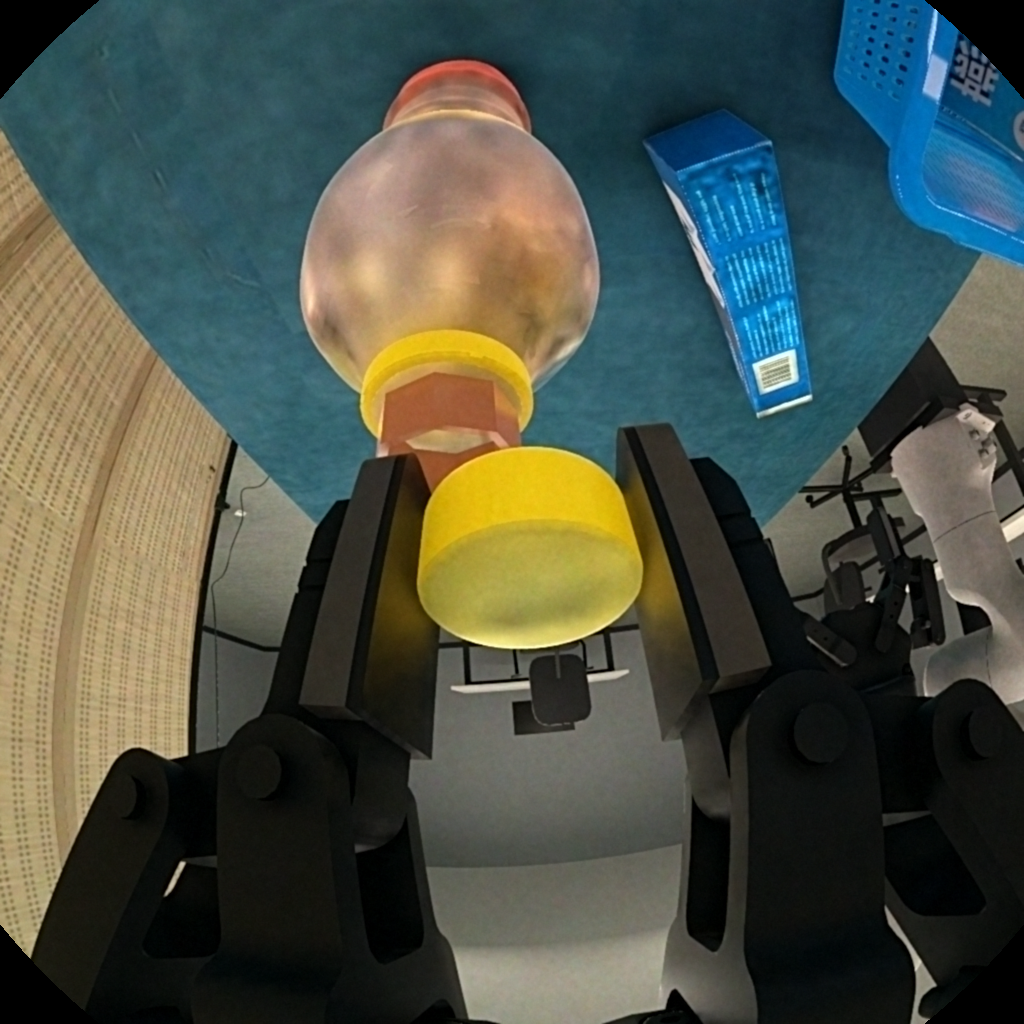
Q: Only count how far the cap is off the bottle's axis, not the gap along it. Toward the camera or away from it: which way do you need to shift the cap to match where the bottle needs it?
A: Away

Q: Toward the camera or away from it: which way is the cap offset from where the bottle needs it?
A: Toward

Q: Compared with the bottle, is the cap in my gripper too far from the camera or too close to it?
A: It's too close to the camera.

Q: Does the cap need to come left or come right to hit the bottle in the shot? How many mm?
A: Left, 11.5 mm

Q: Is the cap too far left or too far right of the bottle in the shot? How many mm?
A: Right, 11.5 mm

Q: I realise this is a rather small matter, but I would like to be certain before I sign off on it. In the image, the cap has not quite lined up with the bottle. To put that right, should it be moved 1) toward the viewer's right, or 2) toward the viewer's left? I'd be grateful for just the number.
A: 2

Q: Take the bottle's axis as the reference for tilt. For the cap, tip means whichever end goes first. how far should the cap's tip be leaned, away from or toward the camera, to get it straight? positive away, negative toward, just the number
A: -18.1°

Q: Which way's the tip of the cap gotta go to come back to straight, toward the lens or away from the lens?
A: Toward

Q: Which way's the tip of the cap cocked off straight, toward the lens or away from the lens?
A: Away

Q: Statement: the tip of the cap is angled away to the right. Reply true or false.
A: true

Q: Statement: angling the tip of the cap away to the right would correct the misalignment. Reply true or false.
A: false
